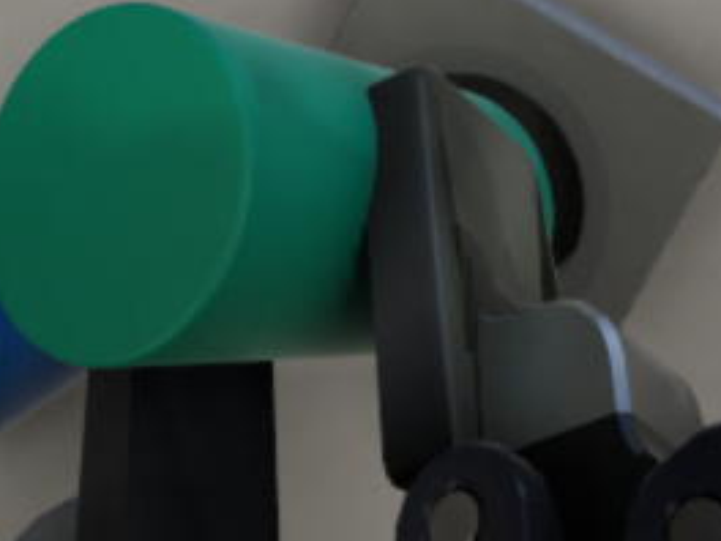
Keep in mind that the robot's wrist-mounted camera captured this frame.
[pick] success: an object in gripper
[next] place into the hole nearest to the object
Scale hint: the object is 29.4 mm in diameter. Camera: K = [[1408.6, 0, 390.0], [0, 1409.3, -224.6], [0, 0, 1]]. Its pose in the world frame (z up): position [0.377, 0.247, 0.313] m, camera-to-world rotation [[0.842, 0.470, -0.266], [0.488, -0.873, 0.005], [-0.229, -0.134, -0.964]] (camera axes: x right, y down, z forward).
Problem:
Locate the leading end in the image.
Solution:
[439, 216]
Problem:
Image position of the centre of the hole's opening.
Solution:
[460, 197]
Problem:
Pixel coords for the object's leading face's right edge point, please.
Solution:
[555, 219]
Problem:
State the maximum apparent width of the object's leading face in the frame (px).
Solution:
263
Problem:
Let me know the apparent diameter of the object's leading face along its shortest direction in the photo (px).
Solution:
221
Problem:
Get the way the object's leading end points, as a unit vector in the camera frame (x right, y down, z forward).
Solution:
[0.50, 0.31, 0.81]
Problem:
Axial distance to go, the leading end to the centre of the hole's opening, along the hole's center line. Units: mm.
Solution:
Hard to tell from nearly end-on: about 5 to 24 mm. A look from the side would help.
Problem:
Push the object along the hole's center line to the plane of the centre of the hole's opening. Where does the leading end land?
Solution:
[458, 200]
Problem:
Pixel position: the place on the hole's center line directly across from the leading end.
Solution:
[441, 213]
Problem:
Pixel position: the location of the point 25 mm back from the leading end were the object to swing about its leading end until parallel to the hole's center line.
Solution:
[390, 258]
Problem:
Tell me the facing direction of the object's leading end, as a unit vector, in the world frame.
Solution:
[0.35, -0.02, -0.94]
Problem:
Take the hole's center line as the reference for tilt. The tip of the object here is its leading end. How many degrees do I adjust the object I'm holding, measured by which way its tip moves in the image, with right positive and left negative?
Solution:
-17°
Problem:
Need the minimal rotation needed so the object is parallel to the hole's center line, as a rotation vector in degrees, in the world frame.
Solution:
[1, 21, 0]
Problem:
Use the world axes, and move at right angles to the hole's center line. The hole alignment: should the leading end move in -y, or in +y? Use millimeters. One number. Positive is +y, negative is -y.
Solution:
+0.4
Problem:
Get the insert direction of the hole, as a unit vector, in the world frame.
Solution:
[0.00, 0.00, -1.00]
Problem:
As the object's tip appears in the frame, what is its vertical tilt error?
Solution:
Tip tilted down
